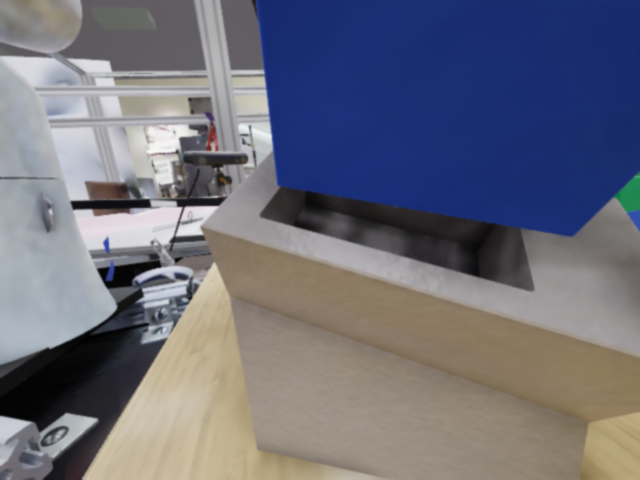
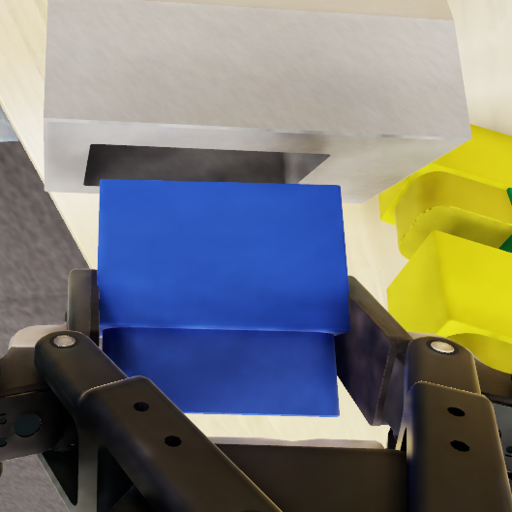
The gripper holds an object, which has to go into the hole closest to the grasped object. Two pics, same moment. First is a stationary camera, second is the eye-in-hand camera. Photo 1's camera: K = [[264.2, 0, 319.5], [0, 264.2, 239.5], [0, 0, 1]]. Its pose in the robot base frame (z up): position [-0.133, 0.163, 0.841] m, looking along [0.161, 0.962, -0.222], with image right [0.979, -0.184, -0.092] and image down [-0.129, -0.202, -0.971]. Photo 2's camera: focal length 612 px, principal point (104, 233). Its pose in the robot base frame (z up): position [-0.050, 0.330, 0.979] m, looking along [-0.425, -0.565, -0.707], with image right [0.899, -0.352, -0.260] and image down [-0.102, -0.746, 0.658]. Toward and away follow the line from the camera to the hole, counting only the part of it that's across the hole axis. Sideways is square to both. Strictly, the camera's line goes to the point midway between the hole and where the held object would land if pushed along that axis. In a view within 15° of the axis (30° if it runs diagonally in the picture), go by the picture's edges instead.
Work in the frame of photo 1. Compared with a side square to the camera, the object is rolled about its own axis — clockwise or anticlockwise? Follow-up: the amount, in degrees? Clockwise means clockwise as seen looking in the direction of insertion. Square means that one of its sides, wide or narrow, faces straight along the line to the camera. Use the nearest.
8° anticlockwise

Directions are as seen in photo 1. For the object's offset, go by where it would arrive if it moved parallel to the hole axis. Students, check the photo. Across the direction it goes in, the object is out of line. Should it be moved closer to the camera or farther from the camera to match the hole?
Closer

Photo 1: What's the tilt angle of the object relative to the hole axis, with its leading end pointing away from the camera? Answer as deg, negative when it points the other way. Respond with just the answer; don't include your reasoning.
-1

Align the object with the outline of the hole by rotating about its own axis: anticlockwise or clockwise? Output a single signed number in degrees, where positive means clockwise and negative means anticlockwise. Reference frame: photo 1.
5

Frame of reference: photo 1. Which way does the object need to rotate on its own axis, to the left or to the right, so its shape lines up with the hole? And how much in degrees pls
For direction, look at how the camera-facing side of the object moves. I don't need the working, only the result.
5° left

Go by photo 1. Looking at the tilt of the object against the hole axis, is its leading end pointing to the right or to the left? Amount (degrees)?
1° right

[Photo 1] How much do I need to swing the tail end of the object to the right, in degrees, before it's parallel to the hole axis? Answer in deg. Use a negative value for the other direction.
1
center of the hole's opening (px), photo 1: (392, 207)
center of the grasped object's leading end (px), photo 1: (413, 172)
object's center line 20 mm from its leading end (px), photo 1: (440, 85)
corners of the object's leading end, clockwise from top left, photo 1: (311, 130), (530, 160), (575, 238), (275, 186)
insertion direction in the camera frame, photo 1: [-0.03, 0.68, 0.74]
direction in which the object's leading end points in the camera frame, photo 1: [-0.02, 0.69, 0.72]
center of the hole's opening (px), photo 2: (198, 171)
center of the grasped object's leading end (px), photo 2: (210, 200)
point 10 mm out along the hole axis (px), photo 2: (199, 203)
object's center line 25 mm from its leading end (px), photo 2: (212, 287)
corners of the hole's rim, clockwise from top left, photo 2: (90, 143), (332, 154), (285, 193), (83, 185)
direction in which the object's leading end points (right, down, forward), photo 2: [0.02, -0.96, 0.27]
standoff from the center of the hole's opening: 10.0 mm
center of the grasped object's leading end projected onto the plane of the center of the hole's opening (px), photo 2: (209, 167)
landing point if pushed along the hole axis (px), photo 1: (403, 202)
